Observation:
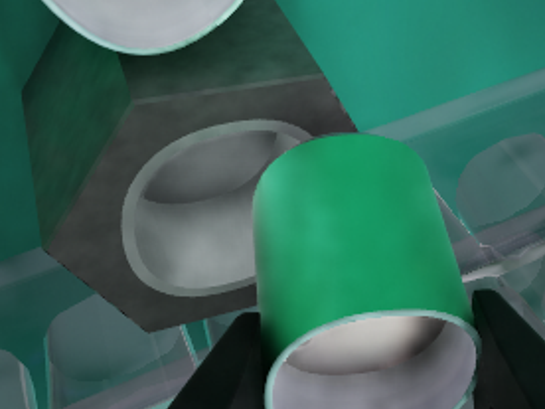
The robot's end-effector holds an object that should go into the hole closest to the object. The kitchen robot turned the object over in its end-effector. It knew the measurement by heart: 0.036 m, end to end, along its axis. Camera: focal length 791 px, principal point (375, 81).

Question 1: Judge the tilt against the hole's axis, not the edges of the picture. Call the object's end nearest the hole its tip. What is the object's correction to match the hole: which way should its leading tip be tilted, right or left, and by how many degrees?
Left, 14 degrees
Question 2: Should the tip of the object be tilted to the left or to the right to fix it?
The tip should be tilted to the left.
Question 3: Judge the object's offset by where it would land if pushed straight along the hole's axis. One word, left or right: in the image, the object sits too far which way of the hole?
right
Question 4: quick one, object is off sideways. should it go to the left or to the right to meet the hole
to the left
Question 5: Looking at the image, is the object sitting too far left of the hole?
No
